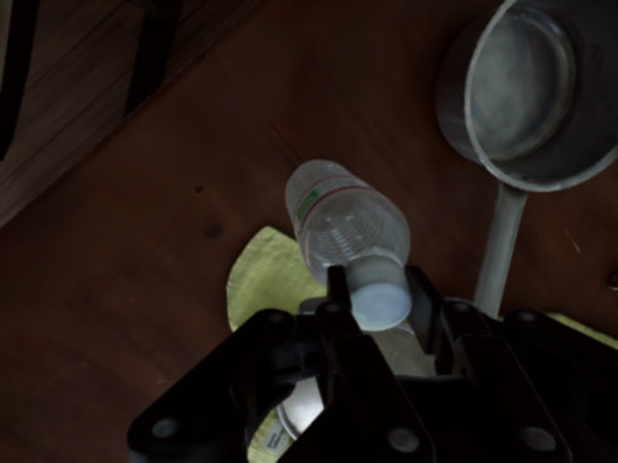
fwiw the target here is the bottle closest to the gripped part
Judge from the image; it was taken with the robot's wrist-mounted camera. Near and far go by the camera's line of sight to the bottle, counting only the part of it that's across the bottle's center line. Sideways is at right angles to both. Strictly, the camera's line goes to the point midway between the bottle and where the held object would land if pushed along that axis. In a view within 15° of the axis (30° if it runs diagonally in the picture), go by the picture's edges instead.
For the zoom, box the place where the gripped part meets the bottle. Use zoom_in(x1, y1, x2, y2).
zoom_in(280, 200, 440, 360)
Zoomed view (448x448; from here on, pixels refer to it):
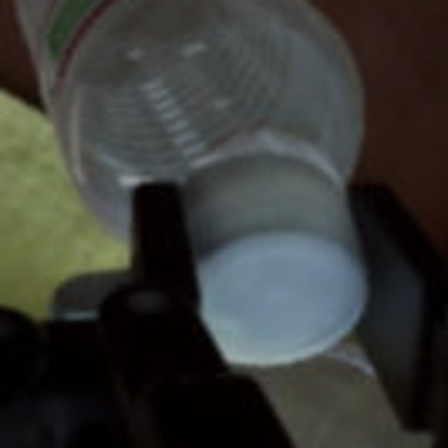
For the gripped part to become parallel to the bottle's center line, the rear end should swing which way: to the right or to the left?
right
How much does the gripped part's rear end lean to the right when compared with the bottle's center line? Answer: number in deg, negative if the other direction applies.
-14
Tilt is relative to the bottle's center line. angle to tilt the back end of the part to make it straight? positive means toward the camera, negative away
+9°
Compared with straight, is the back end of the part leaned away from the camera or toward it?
Away from the camera
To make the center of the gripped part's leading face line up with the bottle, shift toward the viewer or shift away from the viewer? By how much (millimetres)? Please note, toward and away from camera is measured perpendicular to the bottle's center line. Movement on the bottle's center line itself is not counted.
away, 7.5 mm
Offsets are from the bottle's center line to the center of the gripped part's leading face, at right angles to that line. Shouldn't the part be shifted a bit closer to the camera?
No
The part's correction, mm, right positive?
4.4 mm
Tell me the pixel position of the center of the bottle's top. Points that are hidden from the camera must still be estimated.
[284, 221]
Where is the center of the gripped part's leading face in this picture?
[254, 225]
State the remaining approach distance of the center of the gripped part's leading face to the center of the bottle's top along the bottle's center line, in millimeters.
8.2 mm
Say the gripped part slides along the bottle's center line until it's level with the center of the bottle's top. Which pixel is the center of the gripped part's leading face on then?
[240, 204]
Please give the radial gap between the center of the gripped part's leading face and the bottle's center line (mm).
8.7 mm
